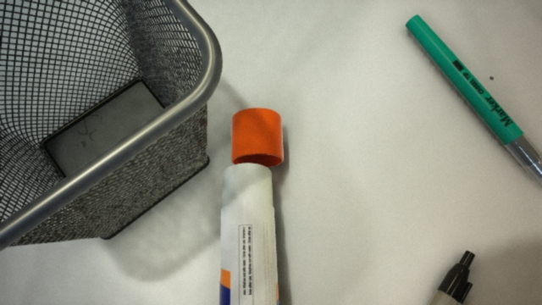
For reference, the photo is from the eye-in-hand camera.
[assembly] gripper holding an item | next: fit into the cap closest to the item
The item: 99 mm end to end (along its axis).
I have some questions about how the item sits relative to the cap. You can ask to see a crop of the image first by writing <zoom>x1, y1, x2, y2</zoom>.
<zoom>130, 95, 340, 305</zoom>
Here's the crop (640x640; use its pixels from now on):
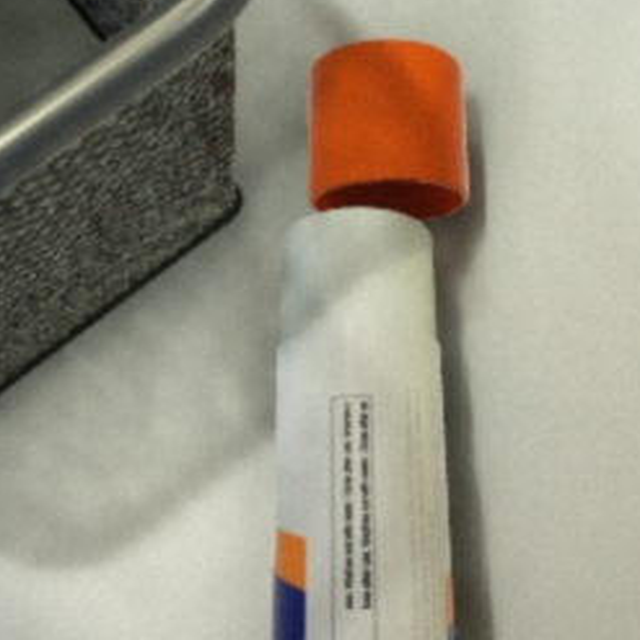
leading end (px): [357, 242]
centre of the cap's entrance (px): [388, 202]
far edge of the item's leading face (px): [358, 273]
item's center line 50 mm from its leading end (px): [361, 549]
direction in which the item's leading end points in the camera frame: [-0.04, -0.87, 0.49]
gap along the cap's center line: 8 mm
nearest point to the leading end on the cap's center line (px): [390, 246]
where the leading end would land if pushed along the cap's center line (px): [356, 198]
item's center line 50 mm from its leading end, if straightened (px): [362, 556]
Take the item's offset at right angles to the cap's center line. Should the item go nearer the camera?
No
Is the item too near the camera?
Yes
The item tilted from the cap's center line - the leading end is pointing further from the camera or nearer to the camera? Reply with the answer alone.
further
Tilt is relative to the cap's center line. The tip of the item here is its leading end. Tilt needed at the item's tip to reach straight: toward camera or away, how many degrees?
Toward, 12°
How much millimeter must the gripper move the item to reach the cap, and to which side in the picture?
5 mm to the right
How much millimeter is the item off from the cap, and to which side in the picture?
5 mm to the left
